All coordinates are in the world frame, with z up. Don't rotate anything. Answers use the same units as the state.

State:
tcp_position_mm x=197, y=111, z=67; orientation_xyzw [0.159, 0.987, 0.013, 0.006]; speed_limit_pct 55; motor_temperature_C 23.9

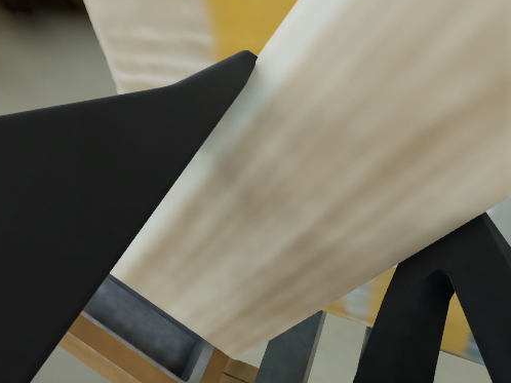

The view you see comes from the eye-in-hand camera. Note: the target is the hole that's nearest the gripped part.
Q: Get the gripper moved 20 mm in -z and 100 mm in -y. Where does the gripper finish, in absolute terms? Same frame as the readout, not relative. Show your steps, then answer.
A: Now at x=197, y=111, z=67
Move by x=0, y=-100, z=-20
x: 197 + 0 = 197
y: 111 - 100 = 11
z: 67 - 20 = 47
Answer: x=197, y=11, z=47
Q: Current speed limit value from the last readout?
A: 55%
